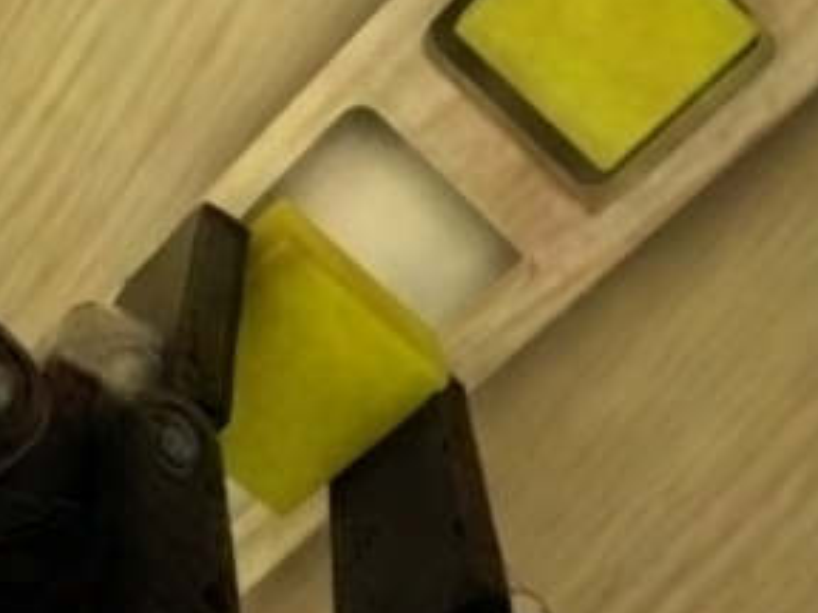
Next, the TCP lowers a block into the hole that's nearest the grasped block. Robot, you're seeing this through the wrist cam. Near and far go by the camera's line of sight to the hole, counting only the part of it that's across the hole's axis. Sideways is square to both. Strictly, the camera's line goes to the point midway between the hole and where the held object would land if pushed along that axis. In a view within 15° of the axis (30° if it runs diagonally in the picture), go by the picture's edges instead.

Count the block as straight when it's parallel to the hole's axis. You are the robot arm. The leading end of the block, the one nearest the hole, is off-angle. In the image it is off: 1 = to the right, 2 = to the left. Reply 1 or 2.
2
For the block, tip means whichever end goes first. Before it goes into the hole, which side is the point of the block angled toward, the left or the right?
It's angled toward the left.
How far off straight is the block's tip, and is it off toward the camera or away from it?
3.6°, toward the camera
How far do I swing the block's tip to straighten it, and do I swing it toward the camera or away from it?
3.6°, away from the camera
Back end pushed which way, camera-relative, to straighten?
Toward the camera.
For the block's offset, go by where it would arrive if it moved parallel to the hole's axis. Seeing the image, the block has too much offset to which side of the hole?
The left
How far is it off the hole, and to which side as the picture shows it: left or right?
6.3 mm to the left
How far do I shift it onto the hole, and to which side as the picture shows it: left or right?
6.3 mm to the right
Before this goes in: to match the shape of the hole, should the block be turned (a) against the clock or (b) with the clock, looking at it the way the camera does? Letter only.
a
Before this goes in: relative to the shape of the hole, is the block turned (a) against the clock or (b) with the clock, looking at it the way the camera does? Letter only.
b
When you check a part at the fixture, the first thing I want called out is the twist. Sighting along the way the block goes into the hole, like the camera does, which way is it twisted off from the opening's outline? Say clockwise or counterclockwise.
clockwise
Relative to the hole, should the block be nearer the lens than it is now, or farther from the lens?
Nearer
